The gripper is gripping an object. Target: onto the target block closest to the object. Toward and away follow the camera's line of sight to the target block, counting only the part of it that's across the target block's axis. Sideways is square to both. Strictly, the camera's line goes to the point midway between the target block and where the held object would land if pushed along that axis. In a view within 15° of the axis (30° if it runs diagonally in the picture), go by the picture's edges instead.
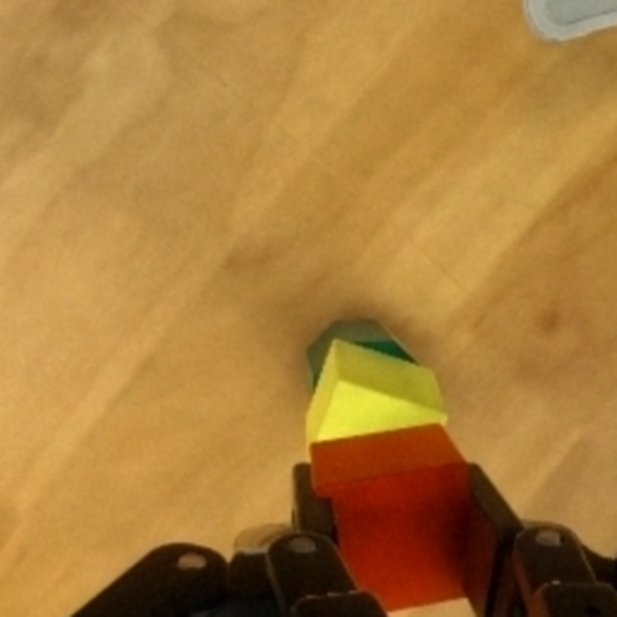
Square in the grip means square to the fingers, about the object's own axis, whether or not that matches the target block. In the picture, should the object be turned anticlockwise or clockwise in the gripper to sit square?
clockwise
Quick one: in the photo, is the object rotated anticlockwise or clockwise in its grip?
It's rotated anticlockwise in its grip.
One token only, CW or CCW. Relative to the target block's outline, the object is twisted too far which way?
CCW
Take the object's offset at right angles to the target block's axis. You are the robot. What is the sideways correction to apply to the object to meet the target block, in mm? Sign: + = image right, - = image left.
+3.9 mm
